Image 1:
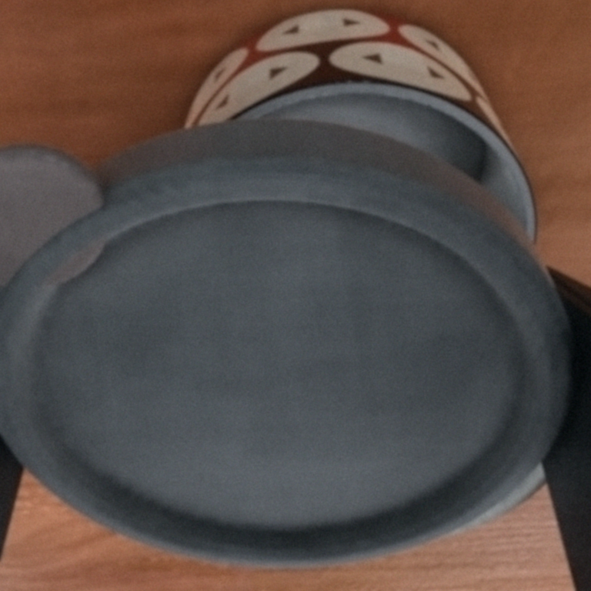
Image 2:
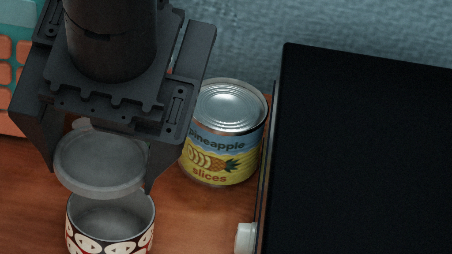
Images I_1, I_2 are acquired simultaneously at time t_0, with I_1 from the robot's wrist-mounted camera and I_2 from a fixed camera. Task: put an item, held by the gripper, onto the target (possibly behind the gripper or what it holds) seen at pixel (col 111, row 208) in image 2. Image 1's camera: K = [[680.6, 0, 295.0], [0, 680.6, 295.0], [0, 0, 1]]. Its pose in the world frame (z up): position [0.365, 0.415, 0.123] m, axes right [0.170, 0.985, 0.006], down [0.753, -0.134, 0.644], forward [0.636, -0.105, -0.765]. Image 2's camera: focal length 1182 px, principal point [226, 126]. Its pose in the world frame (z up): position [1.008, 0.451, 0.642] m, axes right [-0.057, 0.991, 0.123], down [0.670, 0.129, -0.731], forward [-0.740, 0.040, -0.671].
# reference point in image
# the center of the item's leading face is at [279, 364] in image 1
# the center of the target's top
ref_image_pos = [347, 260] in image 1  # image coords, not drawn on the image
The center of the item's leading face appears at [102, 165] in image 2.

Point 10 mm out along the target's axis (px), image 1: [351, 299]
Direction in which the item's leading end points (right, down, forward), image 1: [0.01, -0.64, 0.77]
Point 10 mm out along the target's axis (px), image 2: [112, 198]
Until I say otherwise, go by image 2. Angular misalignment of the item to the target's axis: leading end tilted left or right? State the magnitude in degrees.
Right, 0.8°
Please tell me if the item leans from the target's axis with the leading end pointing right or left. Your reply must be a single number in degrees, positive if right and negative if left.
+0.8
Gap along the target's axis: 32 mm
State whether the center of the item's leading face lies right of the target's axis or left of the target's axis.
Left
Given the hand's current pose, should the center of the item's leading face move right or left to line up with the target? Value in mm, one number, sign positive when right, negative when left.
+9
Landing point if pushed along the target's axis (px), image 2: [99, 197]
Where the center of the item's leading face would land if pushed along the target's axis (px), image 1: [281, 221]
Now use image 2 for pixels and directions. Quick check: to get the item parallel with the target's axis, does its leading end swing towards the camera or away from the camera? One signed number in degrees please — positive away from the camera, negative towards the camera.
+0.5
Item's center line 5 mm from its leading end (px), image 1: [277, 394]
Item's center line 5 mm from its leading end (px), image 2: [102, 160]
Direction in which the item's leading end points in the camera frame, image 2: [-0.11, 0.74, 0.67]
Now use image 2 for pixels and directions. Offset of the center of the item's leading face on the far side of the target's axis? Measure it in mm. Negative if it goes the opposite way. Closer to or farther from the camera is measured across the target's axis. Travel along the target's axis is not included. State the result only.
+10
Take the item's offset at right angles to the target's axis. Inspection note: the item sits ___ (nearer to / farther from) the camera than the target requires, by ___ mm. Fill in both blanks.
Farther from, 10 mm
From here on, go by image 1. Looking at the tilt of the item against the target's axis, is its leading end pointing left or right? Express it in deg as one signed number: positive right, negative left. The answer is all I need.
+0.9
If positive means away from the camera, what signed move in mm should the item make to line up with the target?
+9 mm
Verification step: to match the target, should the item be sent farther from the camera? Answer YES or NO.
YES
